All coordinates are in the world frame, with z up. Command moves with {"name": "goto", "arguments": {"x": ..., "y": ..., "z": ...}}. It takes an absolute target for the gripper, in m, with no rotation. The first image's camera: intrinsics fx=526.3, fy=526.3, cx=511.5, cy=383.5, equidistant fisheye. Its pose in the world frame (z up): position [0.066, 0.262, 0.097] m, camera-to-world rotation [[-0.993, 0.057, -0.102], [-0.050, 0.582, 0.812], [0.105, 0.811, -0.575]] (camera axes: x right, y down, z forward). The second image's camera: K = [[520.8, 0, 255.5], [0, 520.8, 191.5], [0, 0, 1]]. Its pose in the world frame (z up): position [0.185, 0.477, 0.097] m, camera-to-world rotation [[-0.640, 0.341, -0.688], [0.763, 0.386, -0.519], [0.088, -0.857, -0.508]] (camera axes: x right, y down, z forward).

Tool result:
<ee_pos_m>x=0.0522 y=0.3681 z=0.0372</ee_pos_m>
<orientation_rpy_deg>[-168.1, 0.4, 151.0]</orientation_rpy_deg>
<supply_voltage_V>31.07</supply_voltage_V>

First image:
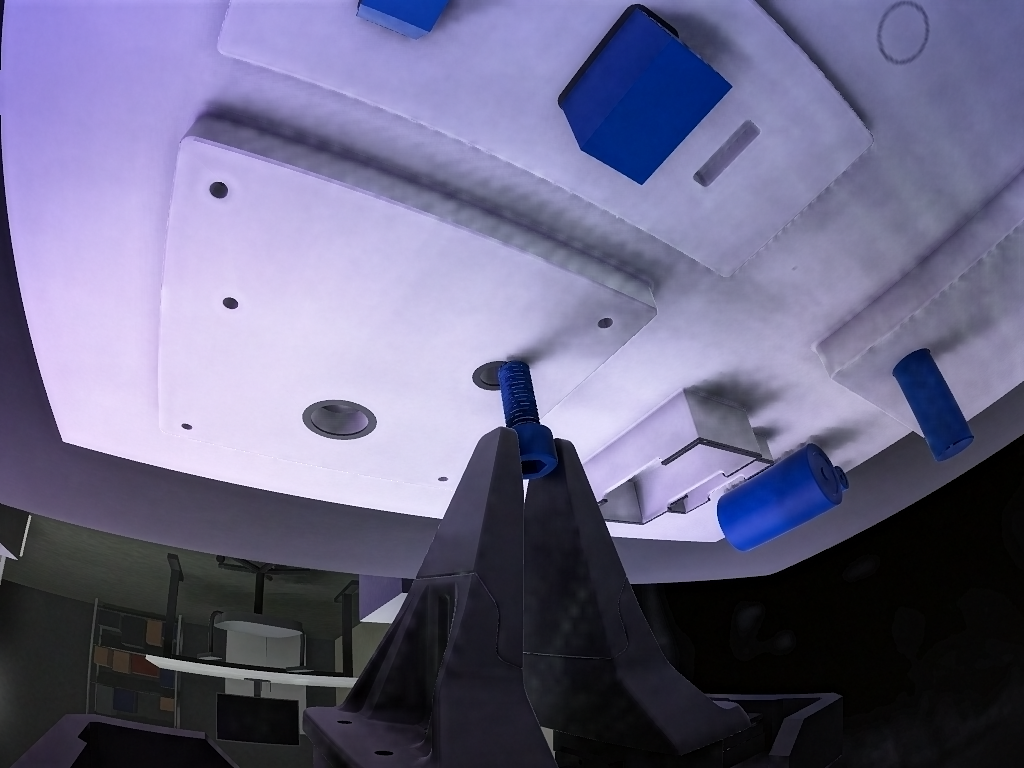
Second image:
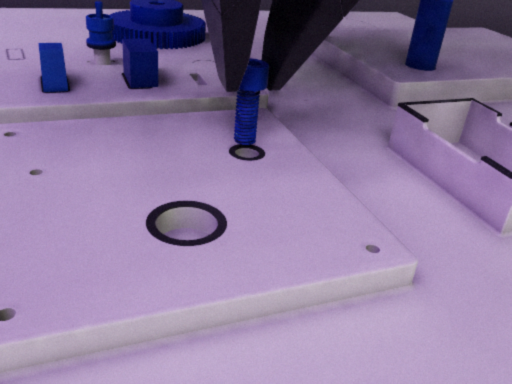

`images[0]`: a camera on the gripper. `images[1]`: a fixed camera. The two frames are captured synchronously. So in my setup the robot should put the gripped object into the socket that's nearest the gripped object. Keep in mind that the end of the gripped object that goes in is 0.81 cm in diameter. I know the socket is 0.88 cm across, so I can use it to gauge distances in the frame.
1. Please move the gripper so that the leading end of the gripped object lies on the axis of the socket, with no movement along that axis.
{"name": "goto", "arguments": {"x": 0.0561, "y": 0.3729, "z": 0.0372}}
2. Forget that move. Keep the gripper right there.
{"name": "goto", "arguments": {"x": 0.0522, "y": 0.3681, "z": 0.0372}}
